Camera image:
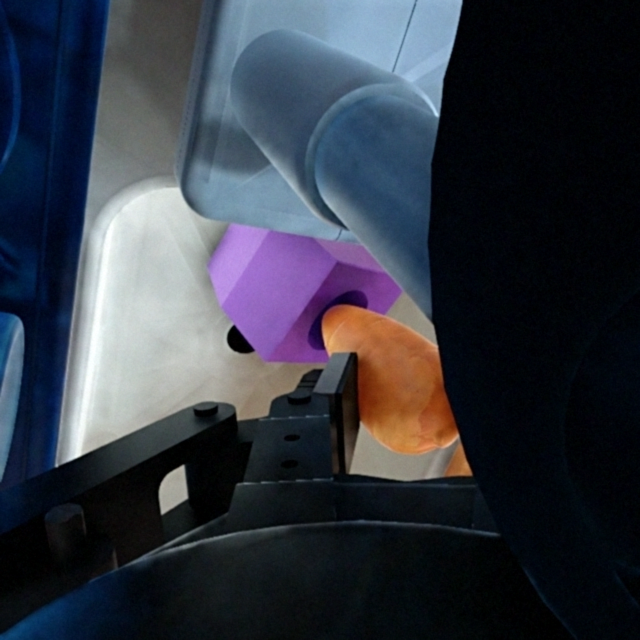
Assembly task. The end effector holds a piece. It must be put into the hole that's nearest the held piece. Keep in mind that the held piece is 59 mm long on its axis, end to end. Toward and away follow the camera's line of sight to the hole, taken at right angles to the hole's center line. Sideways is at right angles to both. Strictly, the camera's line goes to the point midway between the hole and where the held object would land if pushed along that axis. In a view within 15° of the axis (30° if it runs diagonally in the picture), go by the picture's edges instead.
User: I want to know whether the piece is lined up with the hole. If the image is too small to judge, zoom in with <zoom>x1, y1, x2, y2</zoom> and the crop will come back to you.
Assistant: <zoom>230, 220, 500, 490</zoom>
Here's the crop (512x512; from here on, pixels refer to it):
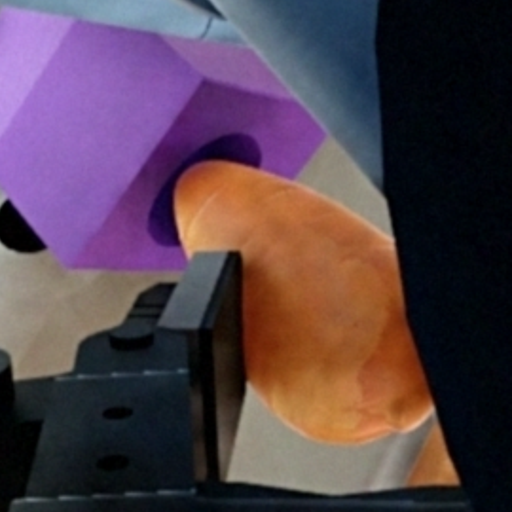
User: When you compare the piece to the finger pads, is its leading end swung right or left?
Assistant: Left
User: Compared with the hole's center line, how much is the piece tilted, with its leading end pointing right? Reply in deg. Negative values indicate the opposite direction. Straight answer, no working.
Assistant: 0
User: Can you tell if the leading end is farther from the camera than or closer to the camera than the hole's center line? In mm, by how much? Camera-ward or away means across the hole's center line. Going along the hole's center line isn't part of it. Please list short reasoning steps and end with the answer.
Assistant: Leading end at (193, 173), hole at (206, 191)
Gap along the axis ≈ 1.7 mm
Pushed straight in, it lands at (187, 167)
Its miss has a component of 30.5 px closer to the camera
Scale that way ≈ 2.71 px/mm
Offset = 30.5 / 2.71 = 11.3 mm
Answer: 11.3 mm closer
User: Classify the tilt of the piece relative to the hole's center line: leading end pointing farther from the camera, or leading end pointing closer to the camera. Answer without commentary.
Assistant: Farther
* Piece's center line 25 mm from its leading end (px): (278, 264)
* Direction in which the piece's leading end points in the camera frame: [-0.53, -0.59, 0.61]
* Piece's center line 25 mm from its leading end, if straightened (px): (285, 271)
